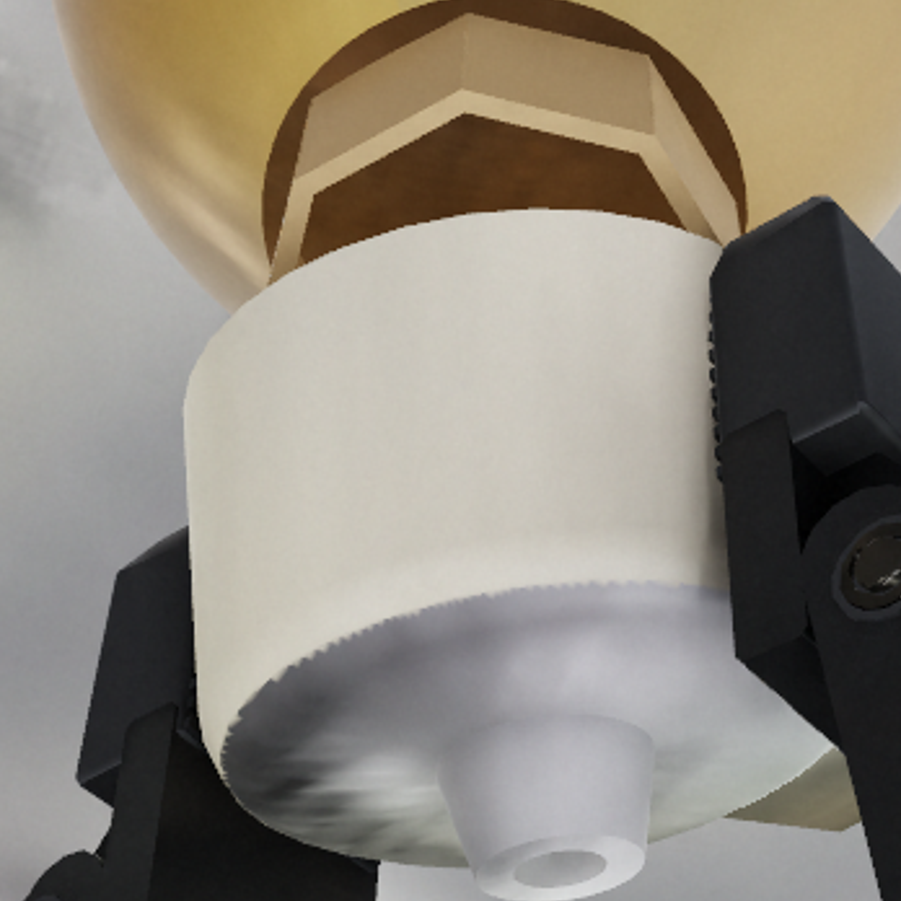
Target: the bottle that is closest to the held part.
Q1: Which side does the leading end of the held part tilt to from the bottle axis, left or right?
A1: Left

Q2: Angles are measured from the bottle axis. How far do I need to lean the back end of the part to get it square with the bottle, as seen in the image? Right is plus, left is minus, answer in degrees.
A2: -8°

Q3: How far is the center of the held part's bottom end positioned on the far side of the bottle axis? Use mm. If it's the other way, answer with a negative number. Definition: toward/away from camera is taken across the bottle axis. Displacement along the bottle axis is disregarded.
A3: -0.1

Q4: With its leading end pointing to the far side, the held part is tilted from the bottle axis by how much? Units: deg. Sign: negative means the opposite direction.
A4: -26

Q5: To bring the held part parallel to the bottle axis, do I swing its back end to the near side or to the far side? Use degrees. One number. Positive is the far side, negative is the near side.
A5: -26
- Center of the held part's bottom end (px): (491, 381)
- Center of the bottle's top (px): (499, 318)
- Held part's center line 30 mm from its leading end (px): (552, 854)
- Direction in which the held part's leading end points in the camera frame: [-0.09, -0.80, 0.60]
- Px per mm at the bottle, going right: 15.8
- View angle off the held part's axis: 57 degrees
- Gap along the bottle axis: 8.3 mm
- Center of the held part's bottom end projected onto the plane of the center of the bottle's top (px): (494, 316)
